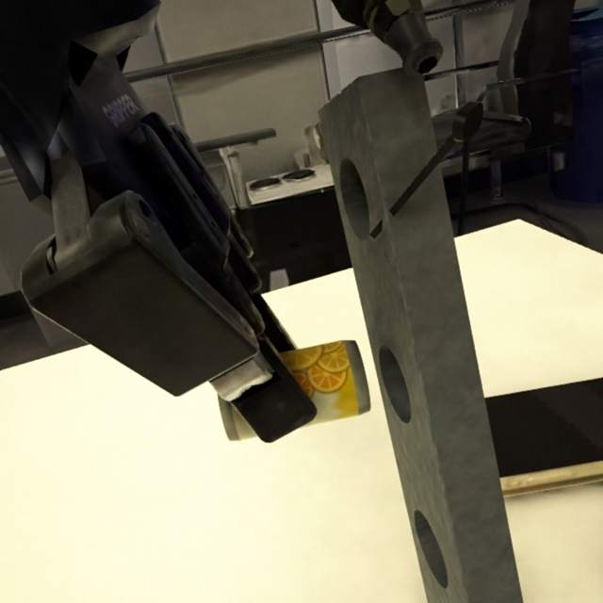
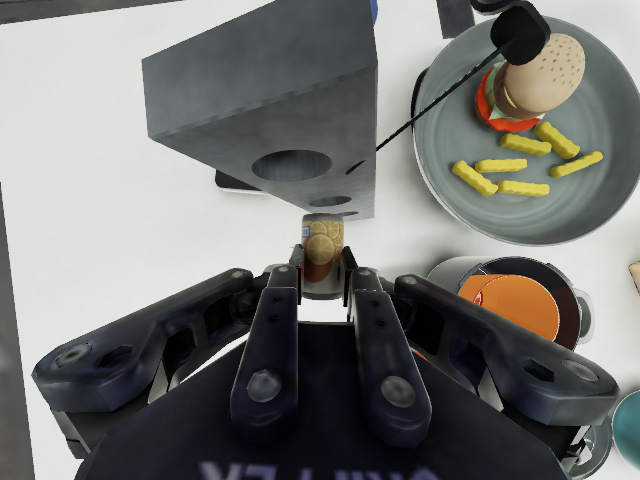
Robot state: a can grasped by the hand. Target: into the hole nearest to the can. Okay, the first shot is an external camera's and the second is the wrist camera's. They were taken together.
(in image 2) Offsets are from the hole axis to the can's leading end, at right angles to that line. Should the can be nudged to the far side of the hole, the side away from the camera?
Yes
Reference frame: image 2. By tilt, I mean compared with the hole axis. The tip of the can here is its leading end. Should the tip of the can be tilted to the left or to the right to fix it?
The tip should be tilted to the left.
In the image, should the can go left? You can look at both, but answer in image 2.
No
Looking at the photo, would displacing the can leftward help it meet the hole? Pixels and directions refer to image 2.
No
